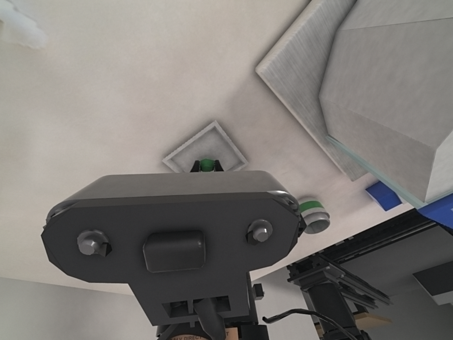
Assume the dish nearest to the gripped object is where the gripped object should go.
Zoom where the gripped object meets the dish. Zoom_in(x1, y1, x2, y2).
zoom_in(130, 80, 260, 210)
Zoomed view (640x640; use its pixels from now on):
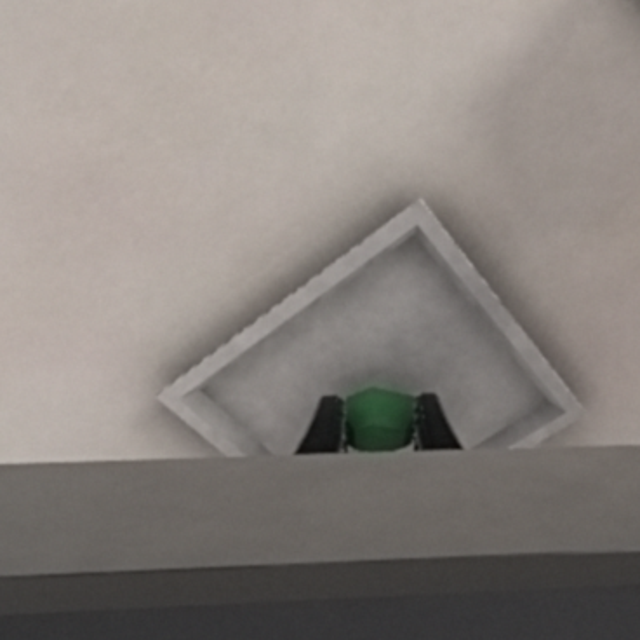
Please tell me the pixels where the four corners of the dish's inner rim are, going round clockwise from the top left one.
(180, 399), (417, 225), (565, 412), (349, 542)
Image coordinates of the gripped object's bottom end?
(379, 406)
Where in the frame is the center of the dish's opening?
(378, 406)
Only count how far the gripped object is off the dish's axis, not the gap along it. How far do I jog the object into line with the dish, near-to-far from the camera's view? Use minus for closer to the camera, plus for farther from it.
+3.1 mm
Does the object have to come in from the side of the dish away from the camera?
No
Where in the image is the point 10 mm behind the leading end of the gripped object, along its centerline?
(378, 432)
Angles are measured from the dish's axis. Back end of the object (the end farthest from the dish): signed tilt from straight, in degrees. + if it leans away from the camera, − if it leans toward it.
5°
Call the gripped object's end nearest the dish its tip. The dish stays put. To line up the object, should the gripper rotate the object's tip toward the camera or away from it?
Rotate the tip 5° away from the camera.
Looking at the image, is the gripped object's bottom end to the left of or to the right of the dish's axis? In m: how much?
0.0000 m
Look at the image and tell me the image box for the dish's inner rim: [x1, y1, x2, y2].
[180, 225, 565, 542]
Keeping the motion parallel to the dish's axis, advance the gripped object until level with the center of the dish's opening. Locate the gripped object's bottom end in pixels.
(379, 396)
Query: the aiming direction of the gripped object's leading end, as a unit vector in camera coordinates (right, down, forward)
[-0.09, -0.67, 0.74]
